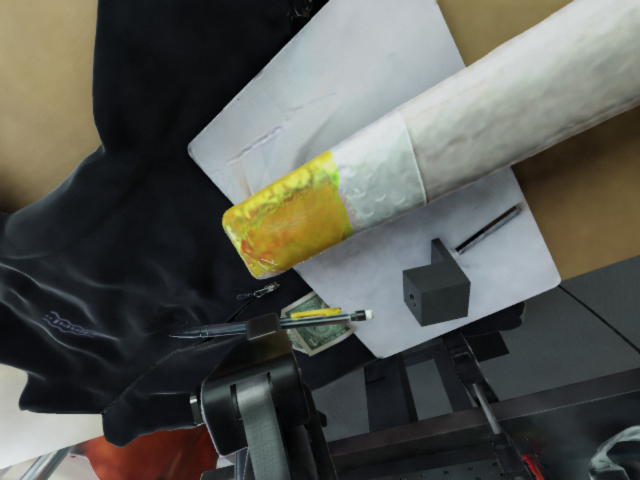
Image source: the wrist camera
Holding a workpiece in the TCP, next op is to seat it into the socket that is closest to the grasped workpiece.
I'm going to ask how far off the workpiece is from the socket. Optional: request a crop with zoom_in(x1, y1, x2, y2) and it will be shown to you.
zoom_in(310, 230, 440, 360)
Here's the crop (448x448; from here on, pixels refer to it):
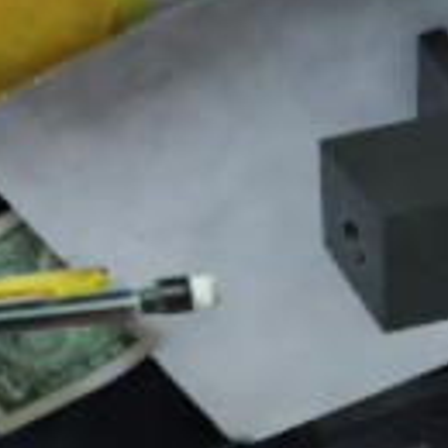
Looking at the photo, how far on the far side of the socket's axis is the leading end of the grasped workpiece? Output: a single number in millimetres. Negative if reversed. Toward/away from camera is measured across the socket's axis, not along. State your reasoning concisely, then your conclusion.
Leading end at (216, 290), socket at (354, 241)
Gap along the axis ≈ 31.5 mm
Pushed straight in, it lands at (365, 257)
Its miss has a component of 5.9 px towards the camera
Scale that way ≈ 1.63 px/mm
Offset = 5.9 / 1.63 = 3.6 mm
Answer: -3.6
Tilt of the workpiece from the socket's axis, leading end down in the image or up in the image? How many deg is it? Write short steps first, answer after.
Leading end at (216, 290)
30 mm back along its center line: (70, 306)
If it were straight, that would be at (73, 322)
The difference has a component of 16.1 px up in the image
At about 5.16 px/mm, that's 16.1 / 5.16 = 3.1 mm
Its tail end leans asin(3.1 / 30) = 6° that way, so its leading end points down in the image
Answer: Down, 6°
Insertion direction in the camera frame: [0.98, -0.21, 0.03]
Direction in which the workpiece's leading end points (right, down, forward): [0.99, -0.12, -0.03]
